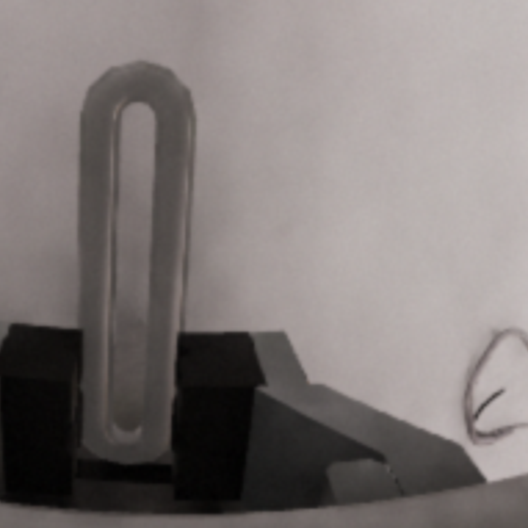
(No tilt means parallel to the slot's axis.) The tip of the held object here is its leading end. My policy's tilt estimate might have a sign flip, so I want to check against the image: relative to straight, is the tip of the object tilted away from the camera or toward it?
The tip is tilted away from the camera.

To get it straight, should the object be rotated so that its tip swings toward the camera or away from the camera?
Toward the camera

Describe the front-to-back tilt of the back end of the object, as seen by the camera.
Leaning toward the camera

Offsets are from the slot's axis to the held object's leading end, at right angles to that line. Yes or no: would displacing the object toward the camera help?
Yes
